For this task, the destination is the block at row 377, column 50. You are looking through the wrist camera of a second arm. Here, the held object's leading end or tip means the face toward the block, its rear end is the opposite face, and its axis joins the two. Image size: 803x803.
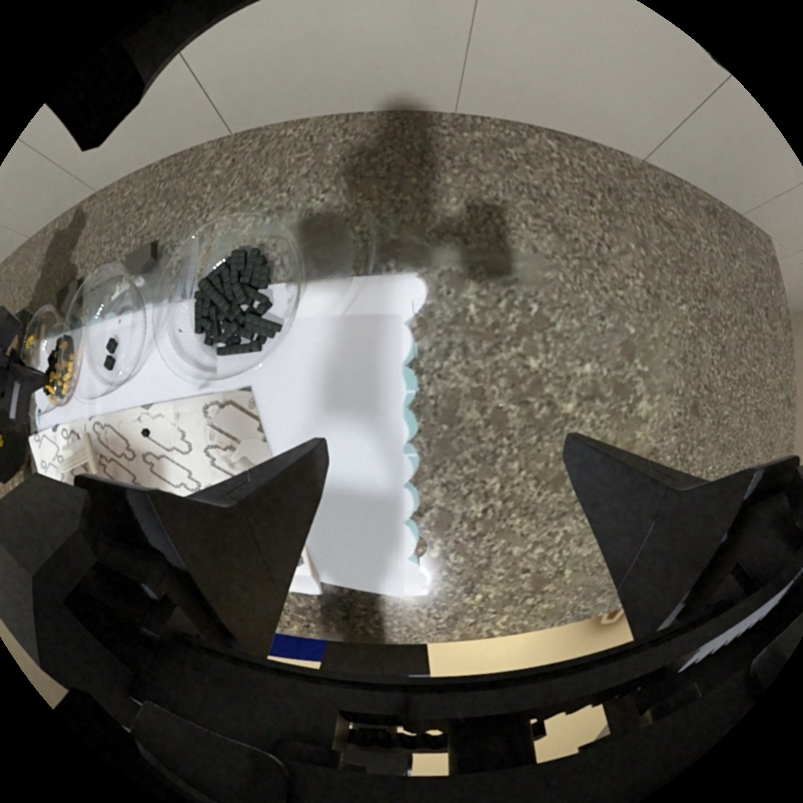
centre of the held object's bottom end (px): (49, 377)
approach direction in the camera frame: [0.00, -0.01, 1.00]
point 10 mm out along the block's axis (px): (45, 376)
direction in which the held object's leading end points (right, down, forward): [0.01, -0.02, 1.00]
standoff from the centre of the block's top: 5.0 mm
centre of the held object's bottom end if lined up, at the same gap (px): (48, 376)
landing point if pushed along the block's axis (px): (51, 377)

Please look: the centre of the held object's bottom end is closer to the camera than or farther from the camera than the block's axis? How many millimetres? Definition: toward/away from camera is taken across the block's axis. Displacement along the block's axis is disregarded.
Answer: Hard to tell from this view: somewhere between 11.0 mm closer and 6.0 mm farther. I'd look again from closer, or from another side.

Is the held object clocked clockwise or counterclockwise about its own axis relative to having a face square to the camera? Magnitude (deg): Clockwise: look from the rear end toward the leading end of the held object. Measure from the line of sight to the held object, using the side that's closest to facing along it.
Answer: Unclear from this view: probably between 25° clockwise and 6° counterclockwise. I'd look again from closer, or from another side.

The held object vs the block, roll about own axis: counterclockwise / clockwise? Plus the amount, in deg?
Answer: Can't tell exactly from this view: probably between 11° counterclockwise and 42° counterclockwise. A closer look or another angle would help.

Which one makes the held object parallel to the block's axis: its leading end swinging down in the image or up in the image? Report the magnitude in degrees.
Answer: 1° down
